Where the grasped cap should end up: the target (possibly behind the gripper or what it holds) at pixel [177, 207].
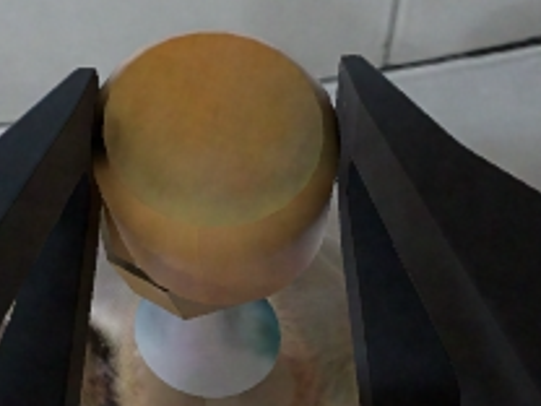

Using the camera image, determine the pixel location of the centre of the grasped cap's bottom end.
(221, 204)
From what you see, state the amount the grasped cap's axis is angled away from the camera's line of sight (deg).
21°
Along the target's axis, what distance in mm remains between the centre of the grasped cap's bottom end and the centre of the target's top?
3 mm
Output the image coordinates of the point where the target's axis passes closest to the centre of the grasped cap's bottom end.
(174, 201)
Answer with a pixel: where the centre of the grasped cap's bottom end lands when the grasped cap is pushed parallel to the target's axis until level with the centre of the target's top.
(223, 210)
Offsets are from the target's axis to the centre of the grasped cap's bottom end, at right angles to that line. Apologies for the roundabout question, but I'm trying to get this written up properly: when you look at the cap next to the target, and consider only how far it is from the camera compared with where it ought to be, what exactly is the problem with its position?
It's too close to the camera
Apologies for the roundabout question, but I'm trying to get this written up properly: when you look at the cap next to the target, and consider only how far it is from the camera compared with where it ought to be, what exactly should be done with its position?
Move it farther from the camera
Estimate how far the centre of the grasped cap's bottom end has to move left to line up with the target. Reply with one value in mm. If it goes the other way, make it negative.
7
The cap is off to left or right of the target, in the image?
Right
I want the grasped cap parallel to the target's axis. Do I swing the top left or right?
left
